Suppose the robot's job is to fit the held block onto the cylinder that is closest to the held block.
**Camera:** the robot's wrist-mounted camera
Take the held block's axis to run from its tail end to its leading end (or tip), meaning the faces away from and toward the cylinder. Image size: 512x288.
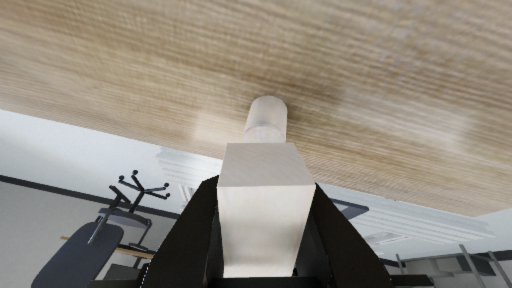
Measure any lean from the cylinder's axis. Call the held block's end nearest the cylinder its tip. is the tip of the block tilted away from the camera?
yes

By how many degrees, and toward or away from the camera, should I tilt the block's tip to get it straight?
22 degrees, toward the camera.

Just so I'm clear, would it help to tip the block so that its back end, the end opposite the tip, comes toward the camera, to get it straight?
No

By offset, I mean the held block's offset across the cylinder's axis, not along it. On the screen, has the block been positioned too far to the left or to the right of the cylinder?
It has been positioned too far to the right.

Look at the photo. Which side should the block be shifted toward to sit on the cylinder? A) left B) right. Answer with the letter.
A

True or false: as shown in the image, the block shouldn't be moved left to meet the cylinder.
False

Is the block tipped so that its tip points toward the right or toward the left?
Its tip points toward the left.
